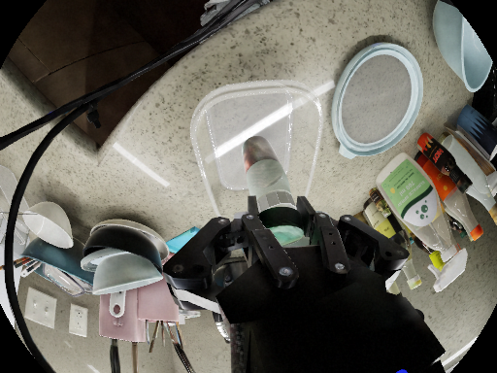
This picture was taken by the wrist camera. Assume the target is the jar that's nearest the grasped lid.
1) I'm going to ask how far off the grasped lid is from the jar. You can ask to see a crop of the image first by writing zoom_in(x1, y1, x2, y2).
zoom_in(220, 160, 320, 260)
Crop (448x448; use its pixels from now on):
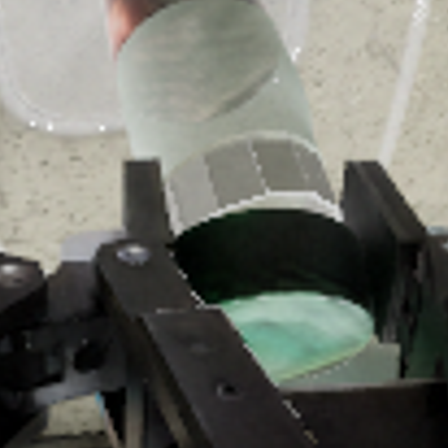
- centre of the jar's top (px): (259, 247)
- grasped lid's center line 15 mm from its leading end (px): (266, 334)
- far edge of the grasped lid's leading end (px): (273, 312)
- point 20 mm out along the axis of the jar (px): (286, 332)
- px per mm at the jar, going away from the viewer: 2.6
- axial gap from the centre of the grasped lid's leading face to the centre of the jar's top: 6 mm
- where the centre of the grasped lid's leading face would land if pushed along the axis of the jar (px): (250, 241)
